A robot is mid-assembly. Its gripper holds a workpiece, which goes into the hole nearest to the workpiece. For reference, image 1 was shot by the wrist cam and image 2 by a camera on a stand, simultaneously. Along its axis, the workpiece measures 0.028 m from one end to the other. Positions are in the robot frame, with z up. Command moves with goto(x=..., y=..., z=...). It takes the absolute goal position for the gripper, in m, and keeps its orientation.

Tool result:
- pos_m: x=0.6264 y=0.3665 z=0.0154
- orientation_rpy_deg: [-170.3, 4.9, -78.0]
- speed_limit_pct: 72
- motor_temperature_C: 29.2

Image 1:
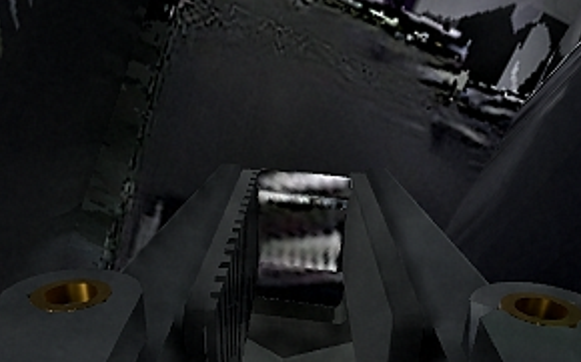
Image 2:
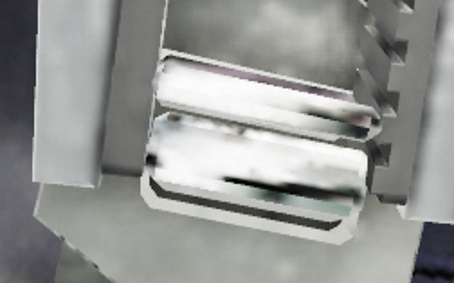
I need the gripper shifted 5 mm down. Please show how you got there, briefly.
Now at x=0.6264 y=0.3665 z=0.0154
Move by x=0.0000 y=0.0000 z=-0.0050
x: 0.6264 + 0.0000 = 0.6264
y: 0.3665 + 0.0000 = 0.3665
z: 0.0154 - 0.0050 = 0.0104
Answer: goto(x=0.6264, y=0.3665, z=0.0104)
